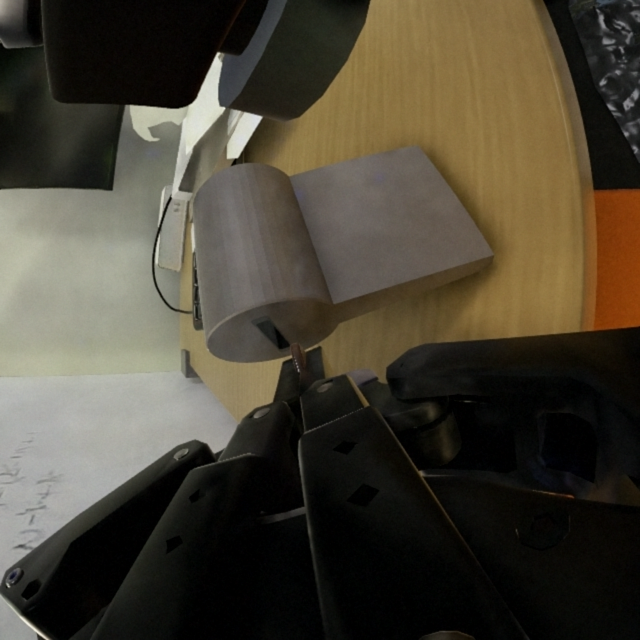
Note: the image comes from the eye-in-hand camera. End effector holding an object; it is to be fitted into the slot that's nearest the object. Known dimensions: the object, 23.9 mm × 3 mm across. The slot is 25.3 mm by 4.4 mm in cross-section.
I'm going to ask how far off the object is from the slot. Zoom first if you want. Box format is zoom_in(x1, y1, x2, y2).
zoom_in(240, 250, 370, 380)
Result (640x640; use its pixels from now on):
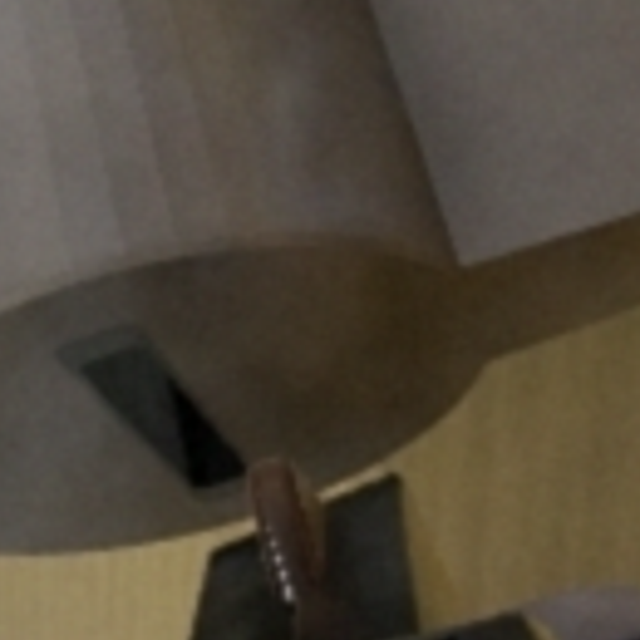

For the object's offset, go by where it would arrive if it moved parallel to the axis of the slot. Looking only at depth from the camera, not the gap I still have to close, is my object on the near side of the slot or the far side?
It's on the far side.

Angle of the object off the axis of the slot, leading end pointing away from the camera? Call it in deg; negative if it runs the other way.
1
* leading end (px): (299, 501)
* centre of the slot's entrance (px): (172, 425)
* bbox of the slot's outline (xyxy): [74, 342, 252, 491]
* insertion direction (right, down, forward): [-0.27, -0.87, 0.41]
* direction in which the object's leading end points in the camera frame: [-0.28, -0.87, 0.42]
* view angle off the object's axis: 70 deg
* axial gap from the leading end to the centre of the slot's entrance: 6.4 mm
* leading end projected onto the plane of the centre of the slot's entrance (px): (276, 415)
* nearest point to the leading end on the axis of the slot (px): (194, 513)
